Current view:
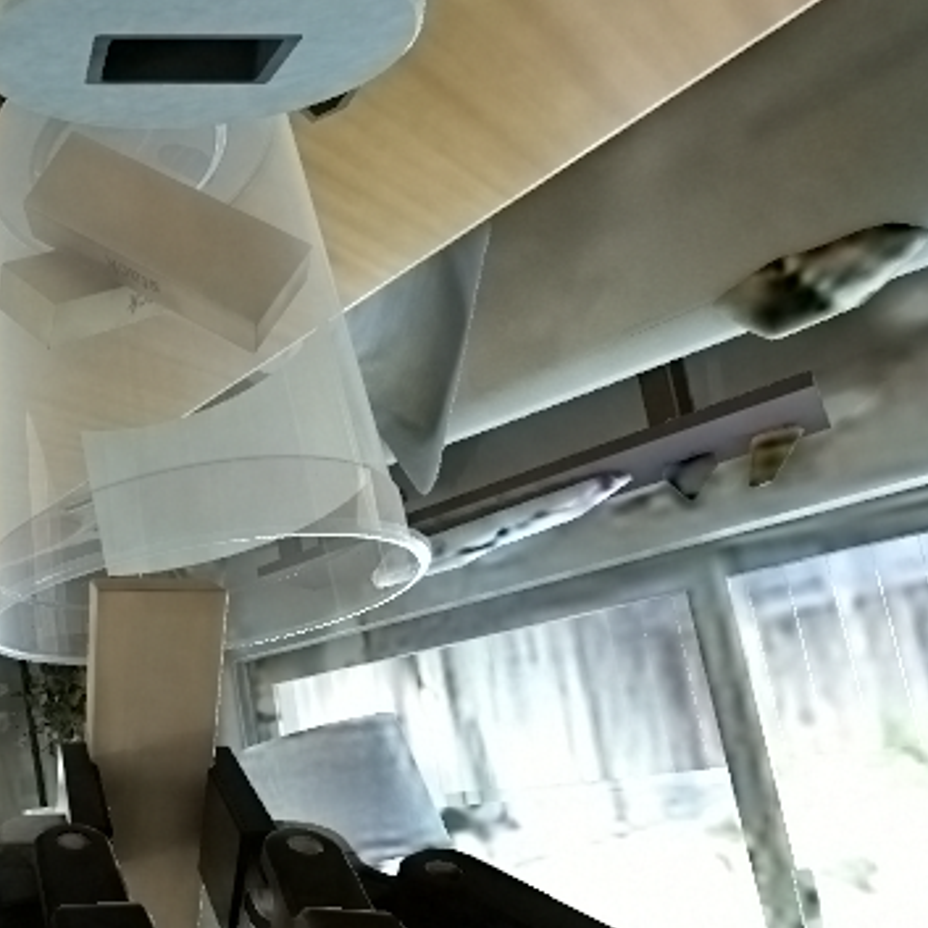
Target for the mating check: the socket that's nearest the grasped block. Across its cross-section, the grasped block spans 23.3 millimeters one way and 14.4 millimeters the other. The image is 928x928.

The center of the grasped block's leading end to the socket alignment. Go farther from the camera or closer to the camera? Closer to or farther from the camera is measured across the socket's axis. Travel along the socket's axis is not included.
closer
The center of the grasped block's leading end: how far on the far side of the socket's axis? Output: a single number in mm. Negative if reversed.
4.2
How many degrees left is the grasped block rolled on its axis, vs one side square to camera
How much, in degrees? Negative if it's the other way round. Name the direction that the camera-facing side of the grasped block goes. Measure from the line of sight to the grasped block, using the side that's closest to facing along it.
-10
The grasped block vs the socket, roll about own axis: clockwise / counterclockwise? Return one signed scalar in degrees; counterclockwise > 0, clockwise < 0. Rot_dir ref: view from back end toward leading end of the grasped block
0
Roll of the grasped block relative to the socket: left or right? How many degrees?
0 degrees
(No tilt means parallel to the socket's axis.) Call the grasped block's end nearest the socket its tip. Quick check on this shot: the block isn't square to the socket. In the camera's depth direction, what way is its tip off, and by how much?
Away from the camera, 2°
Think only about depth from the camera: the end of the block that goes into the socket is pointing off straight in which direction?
Away from the camera
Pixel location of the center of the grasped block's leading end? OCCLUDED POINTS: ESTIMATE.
(156,583)
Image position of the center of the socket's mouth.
(186,61)
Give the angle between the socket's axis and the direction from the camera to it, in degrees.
72 degrees
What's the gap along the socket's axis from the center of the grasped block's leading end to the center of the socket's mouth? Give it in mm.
77.7 mm
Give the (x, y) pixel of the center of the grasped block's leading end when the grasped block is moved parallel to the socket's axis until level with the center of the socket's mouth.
(189,72)
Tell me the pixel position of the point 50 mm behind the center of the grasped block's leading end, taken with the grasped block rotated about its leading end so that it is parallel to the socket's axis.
(141,824)
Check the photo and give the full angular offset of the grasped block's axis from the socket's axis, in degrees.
3 degrees
